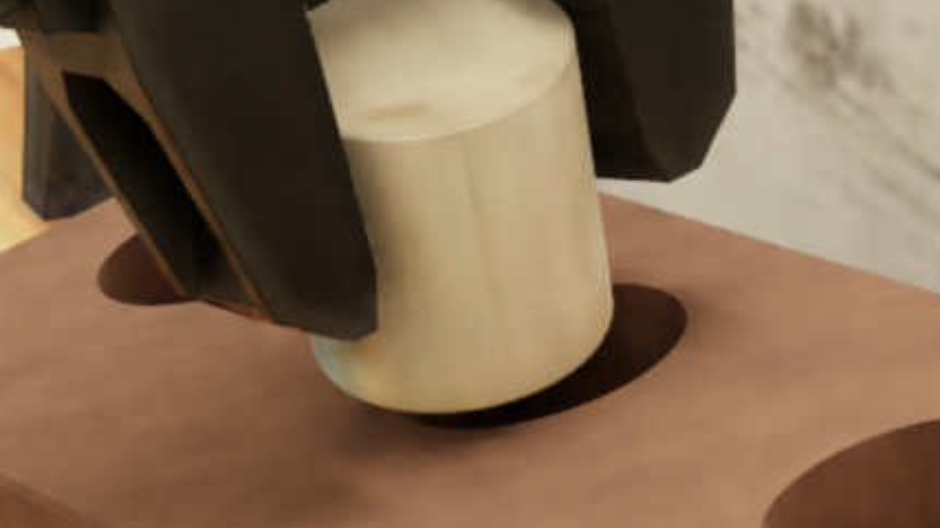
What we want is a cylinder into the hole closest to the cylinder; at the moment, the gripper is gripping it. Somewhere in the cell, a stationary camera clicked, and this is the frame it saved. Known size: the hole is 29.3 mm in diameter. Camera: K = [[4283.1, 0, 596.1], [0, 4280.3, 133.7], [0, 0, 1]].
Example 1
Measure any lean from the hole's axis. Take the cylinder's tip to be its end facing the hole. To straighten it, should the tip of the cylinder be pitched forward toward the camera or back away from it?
The tip should be pitched forward toward the camera.
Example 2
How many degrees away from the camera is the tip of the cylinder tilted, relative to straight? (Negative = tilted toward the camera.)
12°
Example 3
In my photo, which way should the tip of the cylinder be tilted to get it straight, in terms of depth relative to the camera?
Toward the camera
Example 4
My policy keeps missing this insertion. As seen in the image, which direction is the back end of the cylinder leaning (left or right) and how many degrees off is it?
Right, 6 degrees
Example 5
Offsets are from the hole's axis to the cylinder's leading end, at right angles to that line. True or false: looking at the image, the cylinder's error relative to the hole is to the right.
False
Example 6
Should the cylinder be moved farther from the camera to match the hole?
Yes
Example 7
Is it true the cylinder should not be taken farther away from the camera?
No
